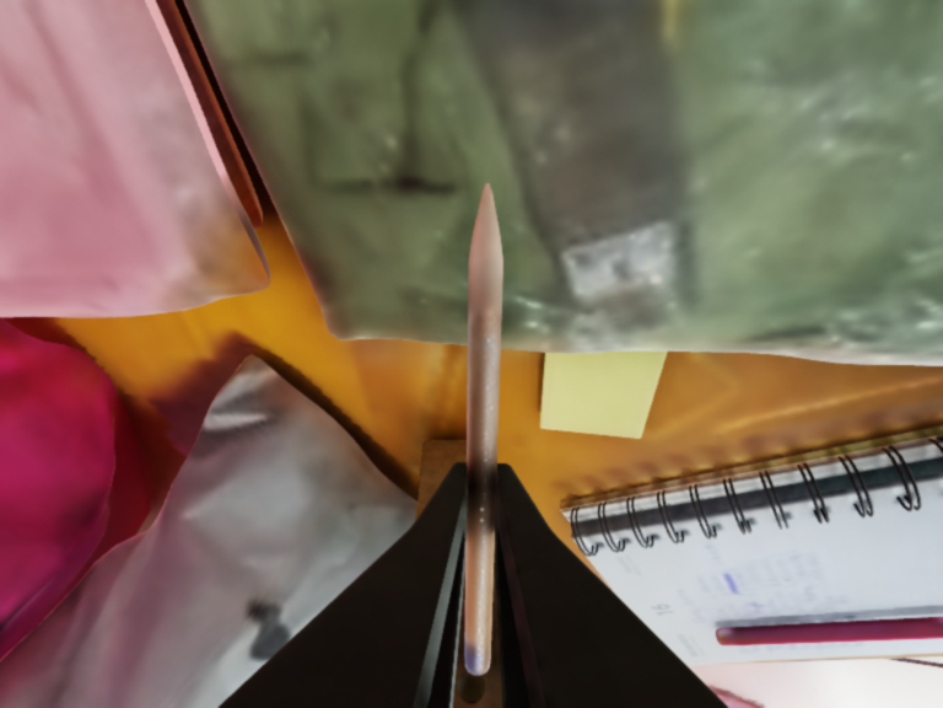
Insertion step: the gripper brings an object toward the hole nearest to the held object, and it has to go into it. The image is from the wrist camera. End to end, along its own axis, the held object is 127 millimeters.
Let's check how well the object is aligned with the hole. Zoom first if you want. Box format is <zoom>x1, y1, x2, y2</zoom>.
<zoom>400, 548, 560, 708</zoom>
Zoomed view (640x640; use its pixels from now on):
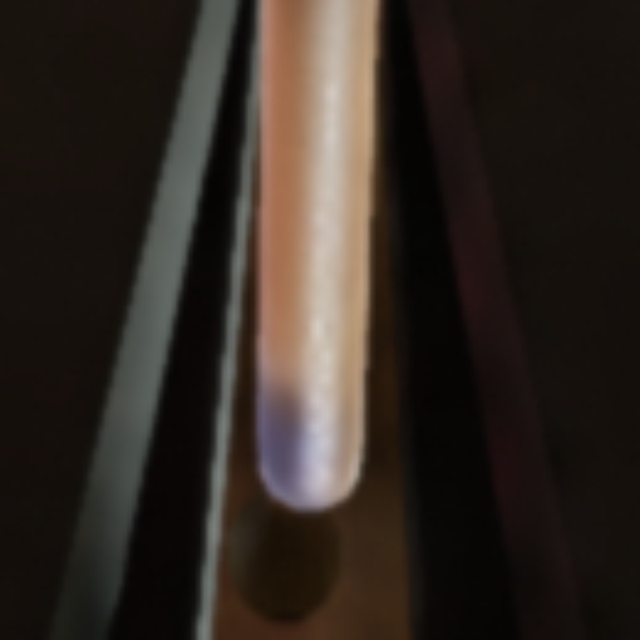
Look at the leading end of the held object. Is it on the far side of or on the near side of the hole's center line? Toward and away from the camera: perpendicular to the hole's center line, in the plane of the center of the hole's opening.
far side
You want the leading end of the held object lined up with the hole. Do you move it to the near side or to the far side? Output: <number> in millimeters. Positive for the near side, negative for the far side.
+3
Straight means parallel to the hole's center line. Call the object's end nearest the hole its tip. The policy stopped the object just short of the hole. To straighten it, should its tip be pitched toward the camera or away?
Its tip should be pitched away from the camera.
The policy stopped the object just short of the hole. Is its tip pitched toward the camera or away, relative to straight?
Its tip is pitched toward the camera.
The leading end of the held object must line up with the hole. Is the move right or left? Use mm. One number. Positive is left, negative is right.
+2
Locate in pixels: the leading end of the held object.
(309, 475)
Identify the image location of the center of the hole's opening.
(284, 552)
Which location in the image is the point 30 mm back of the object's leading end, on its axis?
(316, 126)
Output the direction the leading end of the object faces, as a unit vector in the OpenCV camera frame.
[-0.01, 0.96, 0.29]
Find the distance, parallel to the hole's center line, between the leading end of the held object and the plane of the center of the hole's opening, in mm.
Can't tell exactly when looking along the axis: about 0 to 16 mm. A look from the side would settle it.
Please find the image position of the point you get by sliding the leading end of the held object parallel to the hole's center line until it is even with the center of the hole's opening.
(308, 493)
